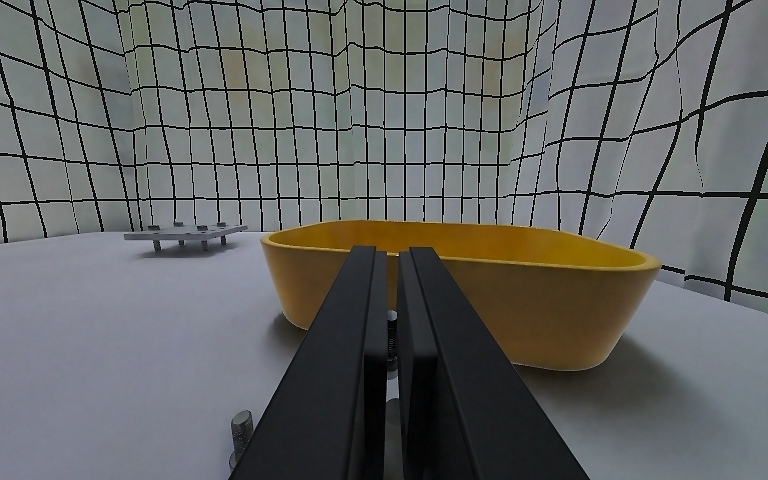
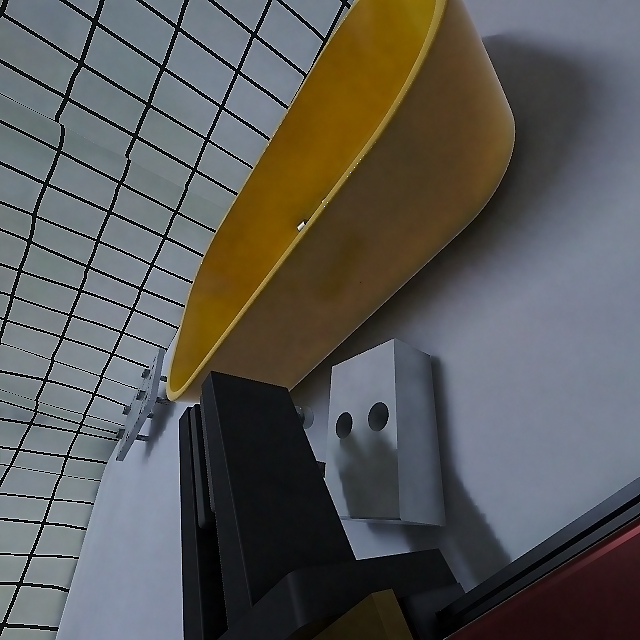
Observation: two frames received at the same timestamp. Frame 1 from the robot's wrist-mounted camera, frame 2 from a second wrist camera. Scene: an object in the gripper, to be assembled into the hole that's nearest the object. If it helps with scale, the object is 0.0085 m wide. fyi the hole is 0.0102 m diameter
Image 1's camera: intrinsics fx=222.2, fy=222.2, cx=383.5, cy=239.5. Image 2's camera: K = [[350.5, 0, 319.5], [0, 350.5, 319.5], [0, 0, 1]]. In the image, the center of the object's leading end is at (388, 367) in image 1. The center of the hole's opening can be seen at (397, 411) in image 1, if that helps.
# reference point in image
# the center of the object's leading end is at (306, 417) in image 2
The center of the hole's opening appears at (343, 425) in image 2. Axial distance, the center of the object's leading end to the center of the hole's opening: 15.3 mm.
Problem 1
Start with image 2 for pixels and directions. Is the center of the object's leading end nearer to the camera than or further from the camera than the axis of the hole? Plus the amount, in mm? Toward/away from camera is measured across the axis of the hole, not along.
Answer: 3.9 mm further

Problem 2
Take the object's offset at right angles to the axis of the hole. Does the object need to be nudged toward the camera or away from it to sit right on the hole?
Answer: Toward it

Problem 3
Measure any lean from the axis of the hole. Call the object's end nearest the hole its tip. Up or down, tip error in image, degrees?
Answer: Up 12°

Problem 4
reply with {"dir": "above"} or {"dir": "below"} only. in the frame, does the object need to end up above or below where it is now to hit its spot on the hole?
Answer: {"dir": "above"}

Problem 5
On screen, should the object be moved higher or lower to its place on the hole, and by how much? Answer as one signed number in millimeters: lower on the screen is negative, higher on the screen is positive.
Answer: +1.0 mm

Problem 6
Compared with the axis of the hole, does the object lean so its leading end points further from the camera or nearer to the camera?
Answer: further
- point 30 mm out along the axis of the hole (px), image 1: (399, 332)
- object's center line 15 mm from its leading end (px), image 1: (390, 340)
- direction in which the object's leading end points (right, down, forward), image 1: [-0.02, 0.86, 0.51]
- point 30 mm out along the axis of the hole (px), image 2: (278, 406)
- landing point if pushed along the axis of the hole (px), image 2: (337, 426)
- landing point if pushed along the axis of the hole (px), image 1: (387, 405)
